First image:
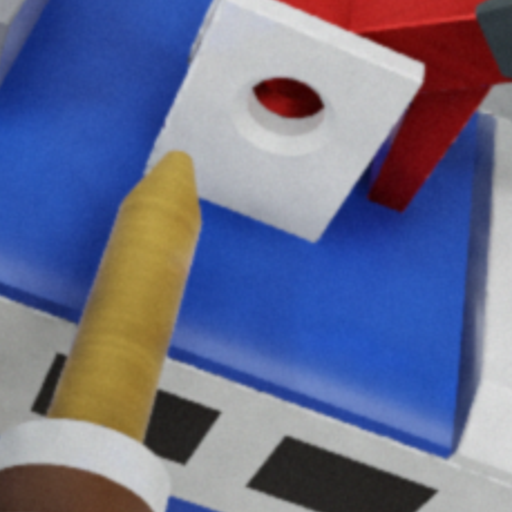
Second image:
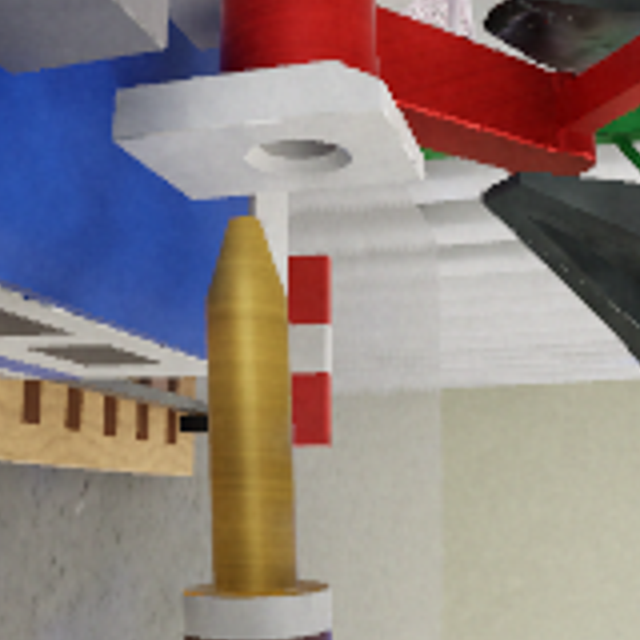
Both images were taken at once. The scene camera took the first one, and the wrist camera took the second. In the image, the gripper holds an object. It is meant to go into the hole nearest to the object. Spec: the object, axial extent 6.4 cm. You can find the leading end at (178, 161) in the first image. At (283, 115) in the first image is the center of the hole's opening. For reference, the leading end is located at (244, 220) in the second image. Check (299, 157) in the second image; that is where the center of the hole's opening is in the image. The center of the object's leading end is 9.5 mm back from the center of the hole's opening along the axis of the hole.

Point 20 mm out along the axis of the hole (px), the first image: (244, 256)
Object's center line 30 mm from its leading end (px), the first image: (100, 409)
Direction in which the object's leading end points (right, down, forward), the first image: [0.10, -0.63, 0.77]
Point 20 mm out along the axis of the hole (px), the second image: (294, 339)
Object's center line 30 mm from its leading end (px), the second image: (253, 529)
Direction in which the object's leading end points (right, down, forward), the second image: [-0.04, -0.97, 0.25]
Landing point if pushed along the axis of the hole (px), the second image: (248, 130)
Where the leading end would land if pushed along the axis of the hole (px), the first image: (200, 100)
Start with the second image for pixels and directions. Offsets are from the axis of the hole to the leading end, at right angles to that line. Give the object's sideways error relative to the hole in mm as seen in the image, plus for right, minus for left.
-5 mm
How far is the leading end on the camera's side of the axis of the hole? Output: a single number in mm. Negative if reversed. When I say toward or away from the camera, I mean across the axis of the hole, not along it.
+7
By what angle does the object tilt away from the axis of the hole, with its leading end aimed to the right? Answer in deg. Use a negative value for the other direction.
-4
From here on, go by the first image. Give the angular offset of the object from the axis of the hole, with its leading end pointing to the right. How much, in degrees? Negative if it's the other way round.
-2
